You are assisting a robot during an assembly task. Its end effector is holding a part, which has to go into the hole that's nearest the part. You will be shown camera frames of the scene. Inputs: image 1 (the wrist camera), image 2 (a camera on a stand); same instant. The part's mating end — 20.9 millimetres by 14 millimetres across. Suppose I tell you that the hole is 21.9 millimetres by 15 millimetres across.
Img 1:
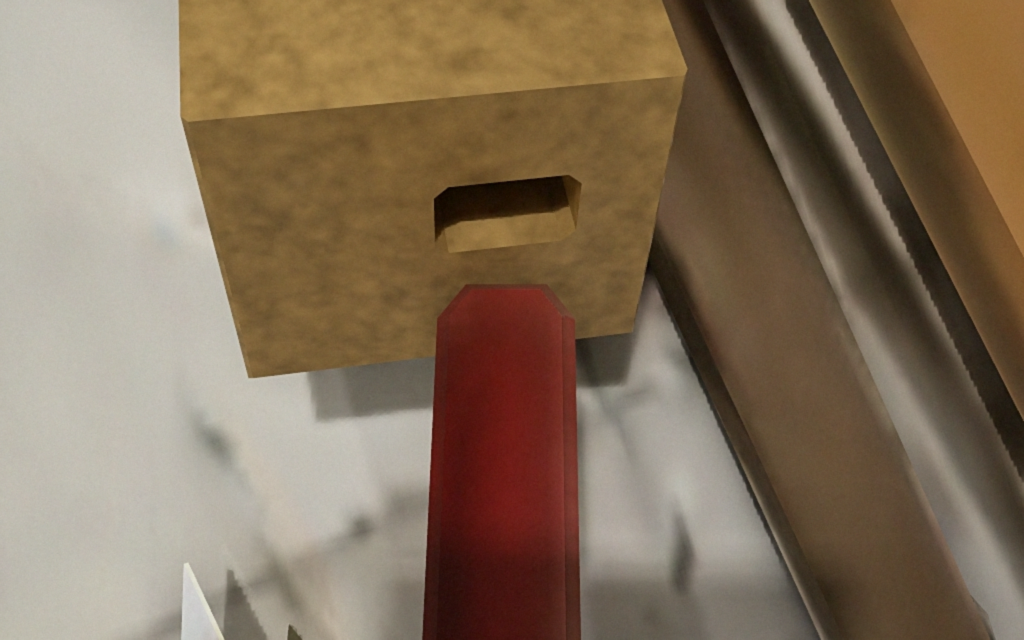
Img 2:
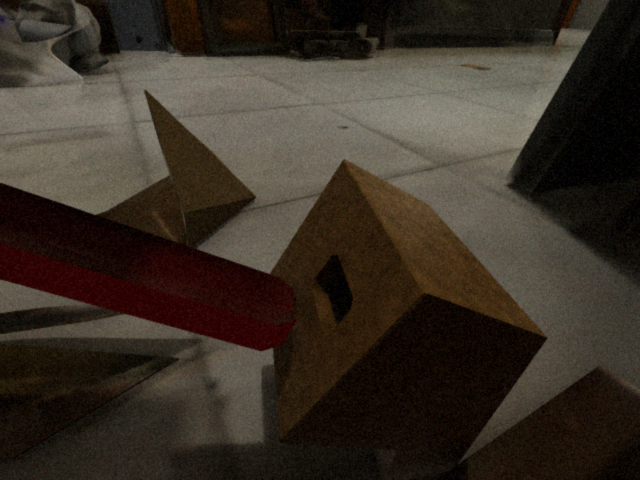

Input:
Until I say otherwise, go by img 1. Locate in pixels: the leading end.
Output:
(507, 300)
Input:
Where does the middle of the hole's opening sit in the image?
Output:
(507, 214)
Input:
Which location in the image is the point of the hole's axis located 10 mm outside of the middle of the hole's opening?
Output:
(518, 266)
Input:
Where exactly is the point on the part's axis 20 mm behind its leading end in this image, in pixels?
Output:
(504, 416)
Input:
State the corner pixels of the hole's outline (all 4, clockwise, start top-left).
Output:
(433, 188), (583, 173), (574, 239), (435, 254)
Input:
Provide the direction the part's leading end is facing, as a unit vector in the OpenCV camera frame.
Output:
[0.02, -0.87, 0.50]
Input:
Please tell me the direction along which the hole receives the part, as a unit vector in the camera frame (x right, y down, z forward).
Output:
[-0.17, -0.80, 0.57]
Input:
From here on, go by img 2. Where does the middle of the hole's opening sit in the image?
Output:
(330, 292)
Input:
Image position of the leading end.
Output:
(289, 318)
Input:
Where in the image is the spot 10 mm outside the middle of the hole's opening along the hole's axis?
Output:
(300, 283)
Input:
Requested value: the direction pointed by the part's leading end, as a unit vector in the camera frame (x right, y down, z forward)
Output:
[0.91, 0.35, 0.24]
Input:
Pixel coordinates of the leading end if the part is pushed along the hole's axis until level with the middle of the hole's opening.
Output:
(305, 322)
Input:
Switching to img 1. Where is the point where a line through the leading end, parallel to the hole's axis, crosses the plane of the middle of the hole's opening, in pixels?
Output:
(501, 272)
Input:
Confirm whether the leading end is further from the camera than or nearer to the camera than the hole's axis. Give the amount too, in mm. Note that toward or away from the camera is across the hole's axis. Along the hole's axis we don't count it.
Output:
Further, 13.7 mm
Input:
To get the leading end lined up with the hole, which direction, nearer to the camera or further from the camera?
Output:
Nearer
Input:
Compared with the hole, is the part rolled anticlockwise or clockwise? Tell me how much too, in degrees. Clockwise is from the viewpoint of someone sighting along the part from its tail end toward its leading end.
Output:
Anticlockwise, 4 deg
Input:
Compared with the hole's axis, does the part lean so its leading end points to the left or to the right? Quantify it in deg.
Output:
Right, 11 deg
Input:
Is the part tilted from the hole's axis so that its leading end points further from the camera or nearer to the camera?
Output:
Nearer
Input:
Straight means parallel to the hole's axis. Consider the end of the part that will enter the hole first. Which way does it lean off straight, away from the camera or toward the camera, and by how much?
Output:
Toward the camera, 4°
